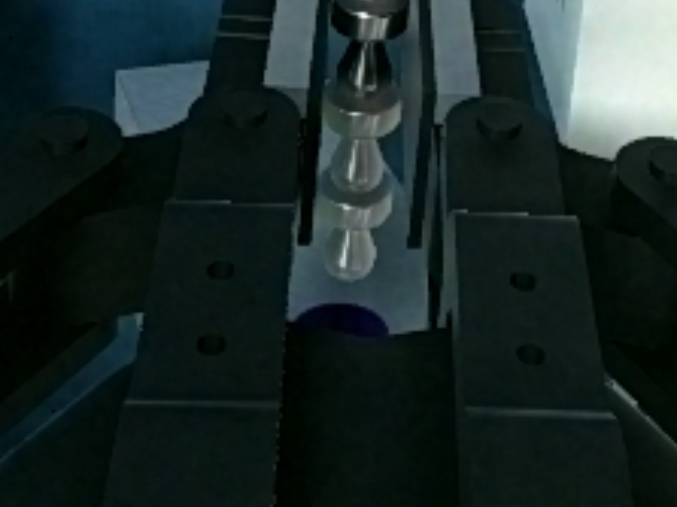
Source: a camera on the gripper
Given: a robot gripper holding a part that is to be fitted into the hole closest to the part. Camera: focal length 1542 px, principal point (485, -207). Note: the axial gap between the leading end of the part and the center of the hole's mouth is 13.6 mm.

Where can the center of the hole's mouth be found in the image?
(339, 332)
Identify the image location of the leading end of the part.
(347, 267)
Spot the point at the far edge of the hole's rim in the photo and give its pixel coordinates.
(341, 304)
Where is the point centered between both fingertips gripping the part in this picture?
(368, 31)
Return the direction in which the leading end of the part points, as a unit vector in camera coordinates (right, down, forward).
[-0.10, 0.91, 0.40]
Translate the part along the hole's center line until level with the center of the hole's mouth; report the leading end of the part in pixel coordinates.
(342, 347)
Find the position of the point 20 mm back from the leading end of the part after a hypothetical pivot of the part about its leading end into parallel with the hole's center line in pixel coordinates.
(355, 146)
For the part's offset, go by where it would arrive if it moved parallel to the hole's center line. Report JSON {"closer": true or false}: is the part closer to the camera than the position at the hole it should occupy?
{"closer": true}
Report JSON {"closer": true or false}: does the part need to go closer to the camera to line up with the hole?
{"closer": false}
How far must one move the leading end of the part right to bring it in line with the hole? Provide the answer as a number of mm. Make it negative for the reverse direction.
-0.6
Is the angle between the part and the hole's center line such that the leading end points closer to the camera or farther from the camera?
Farther
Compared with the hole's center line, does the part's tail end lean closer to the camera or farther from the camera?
Closer
